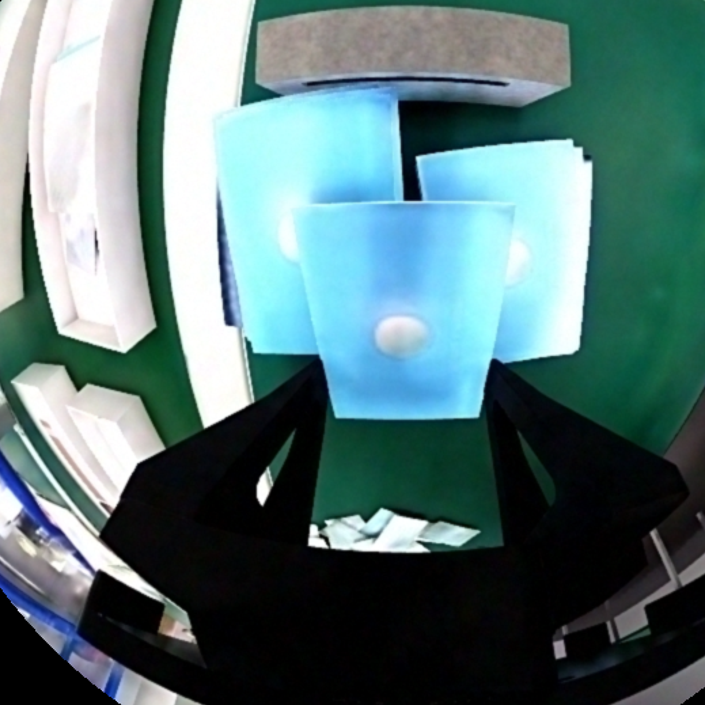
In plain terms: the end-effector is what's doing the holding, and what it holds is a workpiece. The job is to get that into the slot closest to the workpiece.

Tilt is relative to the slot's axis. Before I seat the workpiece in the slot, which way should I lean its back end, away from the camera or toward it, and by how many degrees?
Toward the camera, by 11 degrees.
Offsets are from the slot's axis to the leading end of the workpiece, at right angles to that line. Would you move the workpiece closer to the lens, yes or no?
No
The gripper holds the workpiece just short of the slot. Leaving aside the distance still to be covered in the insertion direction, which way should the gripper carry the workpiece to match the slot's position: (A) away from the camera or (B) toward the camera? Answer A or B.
A
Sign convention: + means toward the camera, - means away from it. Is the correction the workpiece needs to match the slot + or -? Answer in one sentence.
The correction is -.
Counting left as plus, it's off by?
0.7 mm
